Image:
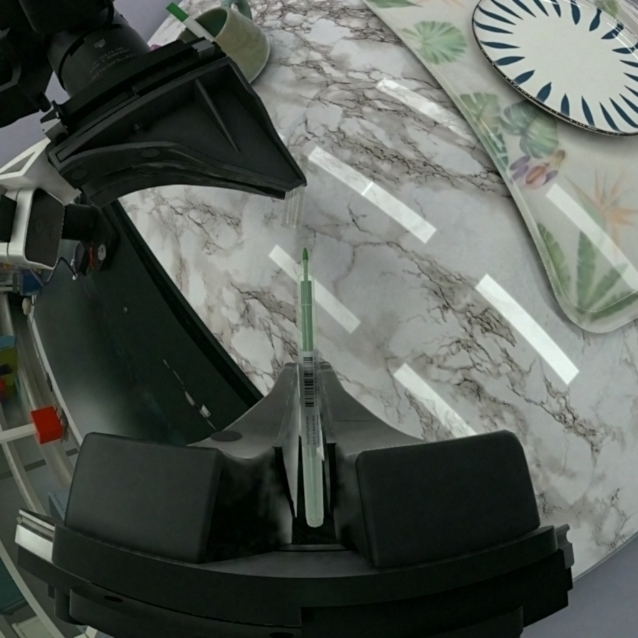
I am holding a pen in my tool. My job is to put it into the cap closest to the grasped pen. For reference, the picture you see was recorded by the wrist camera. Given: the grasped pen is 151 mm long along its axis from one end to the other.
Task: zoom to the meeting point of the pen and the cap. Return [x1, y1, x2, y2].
[250, 190, 370, 310]
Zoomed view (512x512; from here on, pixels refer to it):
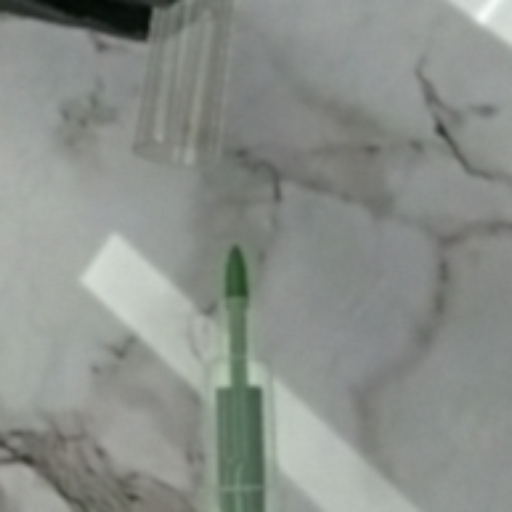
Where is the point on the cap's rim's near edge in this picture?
(175, 144)
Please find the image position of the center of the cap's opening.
(174, 155)
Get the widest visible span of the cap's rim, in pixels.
71 px
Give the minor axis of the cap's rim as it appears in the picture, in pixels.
20 px
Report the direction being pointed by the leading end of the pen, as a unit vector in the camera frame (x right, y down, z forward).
[-0.03, -1.00, -0.06]
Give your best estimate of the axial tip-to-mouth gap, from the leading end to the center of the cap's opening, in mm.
12 mm
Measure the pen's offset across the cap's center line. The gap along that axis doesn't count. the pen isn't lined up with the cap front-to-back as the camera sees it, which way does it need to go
back, away from the camera
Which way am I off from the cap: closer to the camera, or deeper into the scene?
Closer to the camera.
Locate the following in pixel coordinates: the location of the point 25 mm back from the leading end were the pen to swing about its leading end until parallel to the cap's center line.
(210, 468)
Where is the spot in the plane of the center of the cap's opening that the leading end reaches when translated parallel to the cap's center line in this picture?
(247, 138)
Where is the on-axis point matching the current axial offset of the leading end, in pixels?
(162, 255)
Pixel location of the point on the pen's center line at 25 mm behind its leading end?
(241, 469)
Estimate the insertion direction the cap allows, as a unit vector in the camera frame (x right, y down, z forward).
[0.10, -0.99, 0.00]
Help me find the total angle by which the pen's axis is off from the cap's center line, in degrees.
8°
